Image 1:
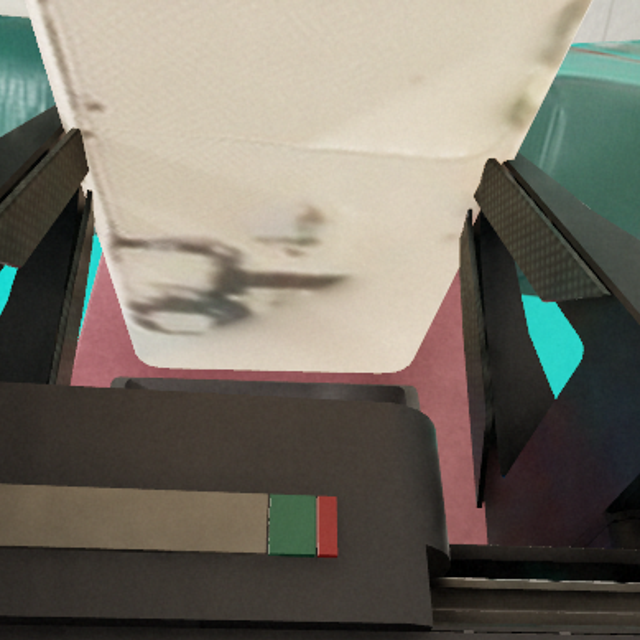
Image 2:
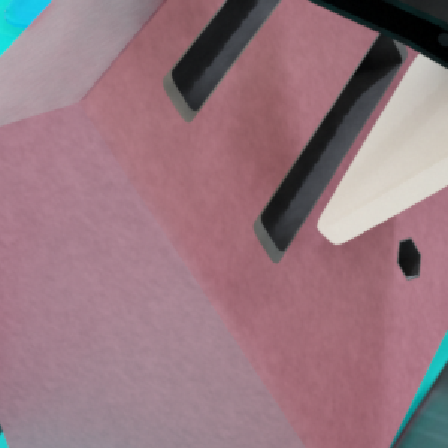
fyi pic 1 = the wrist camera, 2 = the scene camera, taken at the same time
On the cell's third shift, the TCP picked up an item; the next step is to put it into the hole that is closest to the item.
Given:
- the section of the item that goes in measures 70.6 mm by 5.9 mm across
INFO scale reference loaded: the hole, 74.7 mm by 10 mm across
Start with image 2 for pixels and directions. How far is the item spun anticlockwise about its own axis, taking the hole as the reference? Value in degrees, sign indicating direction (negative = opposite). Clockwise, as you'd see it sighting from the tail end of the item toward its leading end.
1
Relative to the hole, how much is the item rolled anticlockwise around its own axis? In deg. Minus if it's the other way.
1
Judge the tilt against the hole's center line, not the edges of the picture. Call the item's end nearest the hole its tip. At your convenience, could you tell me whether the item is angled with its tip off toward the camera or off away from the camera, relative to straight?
Away
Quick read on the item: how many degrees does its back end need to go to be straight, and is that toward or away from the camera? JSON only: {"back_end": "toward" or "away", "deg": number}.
{"back_end": "away", "deg": 9}
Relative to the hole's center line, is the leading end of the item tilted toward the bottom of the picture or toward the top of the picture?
down
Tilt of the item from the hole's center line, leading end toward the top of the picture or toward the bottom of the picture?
down
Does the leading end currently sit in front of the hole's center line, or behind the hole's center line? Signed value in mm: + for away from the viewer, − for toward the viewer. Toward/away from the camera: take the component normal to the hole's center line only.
0.4
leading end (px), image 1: (276, 362)
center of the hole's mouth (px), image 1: (267, 396)
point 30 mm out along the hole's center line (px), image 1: (271, 312)
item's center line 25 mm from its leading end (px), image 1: (281, 315)
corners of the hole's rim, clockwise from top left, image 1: (125, 378), (403, 386), (408, 414), (120, 407)
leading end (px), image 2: (374, 146)
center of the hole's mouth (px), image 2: (336, 133)
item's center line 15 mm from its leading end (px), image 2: (421, 116)
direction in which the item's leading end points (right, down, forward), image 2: [-0.50, 0.35, 0.80]
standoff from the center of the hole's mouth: 8.5 mm
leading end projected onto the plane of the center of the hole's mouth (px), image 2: (342, 154)
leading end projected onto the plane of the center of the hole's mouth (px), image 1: (275, 384)
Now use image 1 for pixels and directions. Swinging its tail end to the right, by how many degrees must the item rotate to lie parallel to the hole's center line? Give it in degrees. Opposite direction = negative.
-1
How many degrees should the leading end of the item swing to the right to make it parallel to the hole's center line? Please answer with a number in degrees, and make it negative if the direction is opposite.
1
